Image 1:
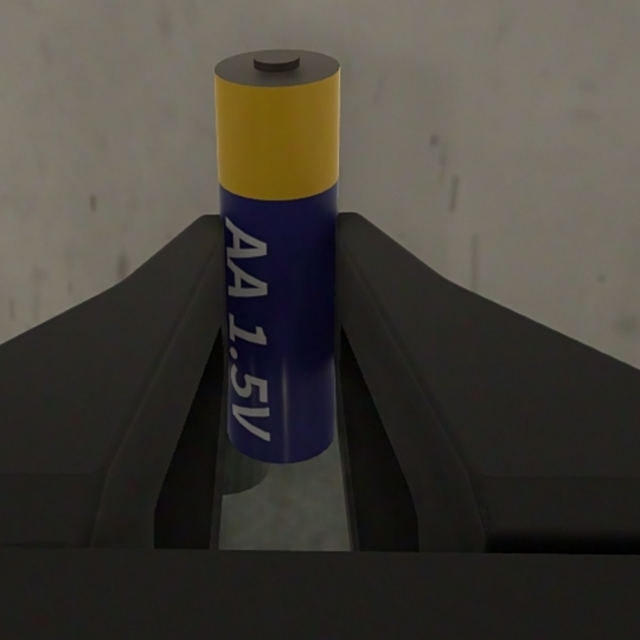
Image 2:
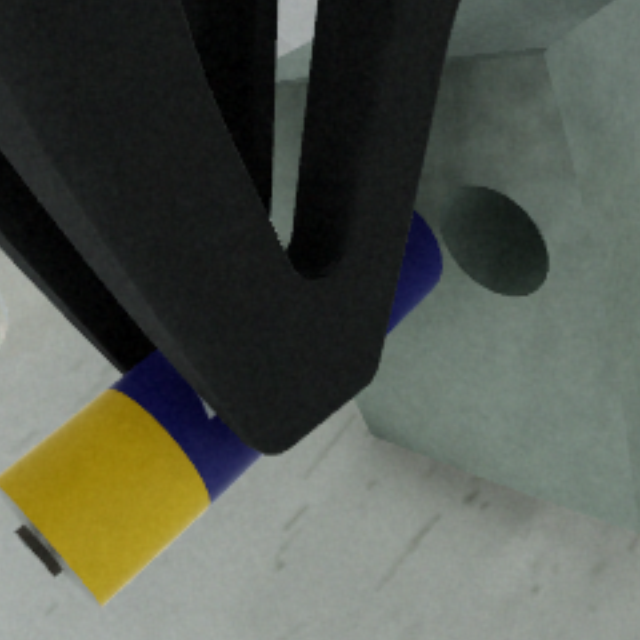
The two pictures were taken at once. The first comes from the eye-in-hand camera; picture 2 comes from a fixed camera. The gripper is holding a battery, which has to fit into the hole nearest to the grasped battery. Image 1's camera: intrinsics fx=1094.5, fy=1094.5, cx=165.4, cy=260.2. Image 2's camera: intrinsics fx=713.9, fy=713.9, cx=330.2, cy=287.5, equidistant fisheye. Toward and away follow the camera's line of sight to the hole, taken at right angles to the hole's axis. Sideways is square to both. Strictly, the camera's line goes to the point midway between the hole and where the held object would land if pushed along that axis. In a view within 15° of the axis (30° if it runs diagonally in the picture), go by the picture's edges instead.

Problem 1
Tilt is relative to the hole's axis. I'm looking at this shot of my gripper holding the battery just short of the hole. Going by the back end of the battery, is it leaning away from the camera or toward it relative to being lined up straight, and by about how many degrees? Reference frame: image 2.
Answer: Toward the camera, 5.7°
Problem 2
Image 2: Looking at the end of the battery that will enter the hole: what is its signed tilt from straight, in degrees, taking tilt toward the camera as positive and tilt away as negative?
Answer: -5.7°
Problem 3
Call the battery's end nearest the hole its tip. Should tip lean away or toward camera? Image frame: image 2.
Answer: toward
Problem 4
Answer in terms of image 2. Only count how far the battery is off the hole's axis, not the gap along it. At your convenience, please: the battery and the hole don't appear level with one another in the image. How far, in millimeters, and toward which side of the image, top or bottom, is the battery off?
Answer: Toward the top, 7.4 mm
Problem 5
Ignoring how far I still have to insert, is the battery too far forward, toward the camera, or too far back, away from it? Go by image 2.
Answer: It's too far back.
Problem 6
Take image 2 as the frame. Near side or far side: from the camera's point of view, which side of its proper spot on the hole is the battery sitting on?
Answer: Far side
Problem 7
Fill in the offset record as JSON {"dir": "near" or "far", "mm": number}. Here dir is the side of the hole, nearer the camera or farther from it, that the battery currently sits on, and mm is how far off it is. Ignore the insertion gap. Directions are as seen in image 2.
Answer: {"dir": "far", "mm": 4.8}
